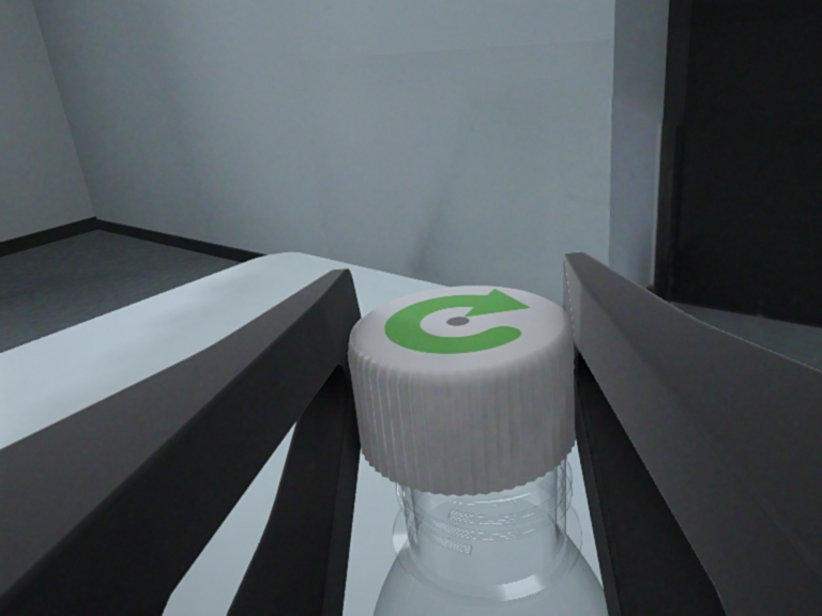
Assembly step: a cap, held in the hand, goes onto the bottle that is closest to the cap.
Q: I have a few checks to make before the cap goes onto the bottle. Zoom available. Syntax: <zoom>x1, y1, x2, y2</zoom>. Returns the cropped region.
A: <zoom>230, 136, 710, 616</zoom>
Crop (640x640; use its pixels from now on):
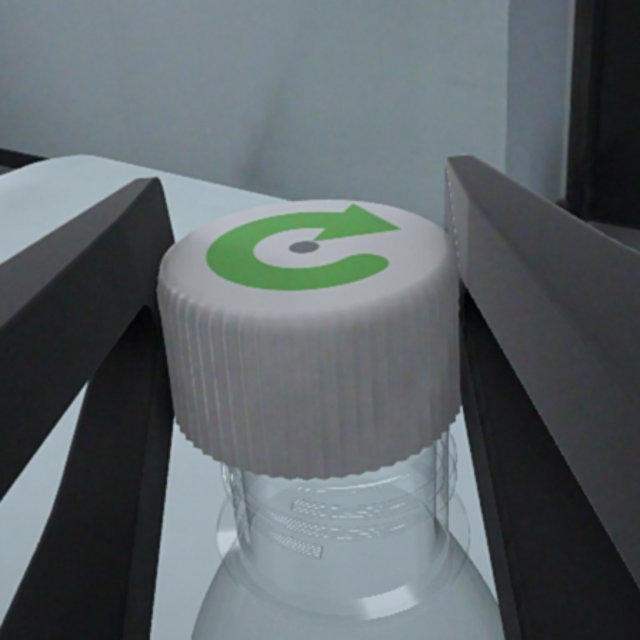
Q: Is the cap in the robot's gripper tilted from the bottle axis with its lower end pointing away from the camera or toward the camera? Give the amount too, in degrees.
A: Toward, 2 deg
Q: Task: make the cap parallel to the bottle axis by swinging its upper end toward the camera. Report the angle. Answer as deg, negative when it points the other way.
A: 2
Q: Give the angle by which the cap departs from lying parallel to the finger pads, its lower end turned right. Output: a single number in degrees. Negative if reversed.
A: -1
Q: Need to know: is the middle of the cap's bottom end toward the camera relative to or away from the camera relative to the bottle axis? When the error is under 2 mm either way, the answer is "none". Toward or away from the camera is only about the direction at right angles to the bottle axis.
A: Toward
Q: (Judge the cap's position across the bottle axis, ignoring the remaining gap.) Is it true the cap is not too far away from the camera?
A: Yes
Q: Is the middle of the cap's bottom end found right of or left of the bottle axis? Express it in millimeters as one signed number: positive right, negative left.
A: -2
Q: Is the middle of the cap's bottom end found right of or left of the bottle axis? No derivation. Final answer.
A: Left
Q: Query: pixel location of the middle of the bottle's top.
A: [334, 417]
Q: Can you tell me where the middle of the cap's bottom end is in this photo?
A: [315, 389]
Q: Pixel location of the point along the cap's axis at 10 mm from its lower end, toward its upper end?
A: [309, 307]
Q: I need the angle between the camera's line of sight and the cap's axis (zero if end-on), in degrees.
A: 58 deg
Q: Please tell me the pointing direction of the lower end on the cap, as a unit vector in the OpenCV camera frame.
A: [0.10, 0.93, 0.36]
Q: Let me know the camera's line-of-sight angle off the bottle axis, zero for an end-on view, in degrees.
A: 54 deg
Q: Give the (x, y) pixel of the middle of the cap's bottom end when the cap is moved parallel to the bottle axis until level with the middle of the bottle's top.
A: [321, 463]
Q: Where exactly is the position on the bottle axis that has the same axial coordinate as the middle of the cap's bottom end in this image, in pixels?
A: [329, 346]
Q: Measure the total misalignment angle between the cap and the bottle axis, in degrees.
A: 2 deg
